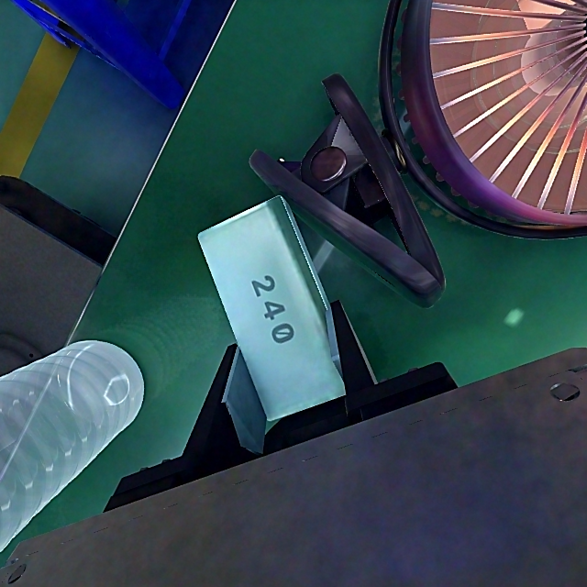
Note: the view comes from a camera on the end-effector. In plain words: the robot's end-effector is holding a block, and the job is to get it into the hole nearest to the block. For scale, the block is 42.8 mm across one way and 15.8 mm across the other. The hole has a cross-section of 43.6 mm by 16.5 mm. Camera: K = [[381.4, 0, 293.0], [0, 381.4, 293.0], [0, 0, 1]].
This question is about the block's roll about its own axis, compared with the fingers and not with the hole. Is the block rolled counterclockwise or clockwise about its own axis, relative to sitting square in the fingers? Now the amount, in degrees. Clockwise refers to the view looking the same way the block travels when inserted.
counterclockwise, 1°
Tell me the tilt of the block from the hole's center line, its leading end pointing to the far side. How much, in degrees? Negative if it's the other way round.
-13
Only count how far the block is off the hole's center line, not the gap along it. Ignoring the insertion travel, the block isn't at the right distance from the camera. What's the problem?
It's too far from the camera.
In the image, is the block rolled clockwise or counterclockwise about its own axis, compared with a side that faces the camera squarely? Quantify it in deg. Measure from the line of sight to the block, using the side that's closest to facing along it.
clockwise, 13°
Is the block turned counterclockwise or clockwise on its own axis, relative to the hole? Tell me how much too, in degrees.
clockwise, 1°
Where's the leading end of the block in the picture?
(315, 402)
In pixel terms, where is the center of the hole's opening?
(327, 427)
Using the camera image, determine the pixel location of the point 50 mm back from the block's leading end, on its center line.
(274, 297)
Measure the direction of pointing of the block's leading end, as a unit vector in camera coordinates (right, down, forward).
[0.37, 0.92, -0.10]
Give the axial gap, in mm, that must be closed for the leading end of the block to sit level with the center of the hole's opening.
11.4 mm
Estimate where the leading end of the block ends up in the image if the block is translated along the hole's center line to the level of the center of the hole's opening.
(325, 425)
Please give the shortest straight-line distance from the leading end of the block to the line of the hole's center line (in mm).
2.8 mm
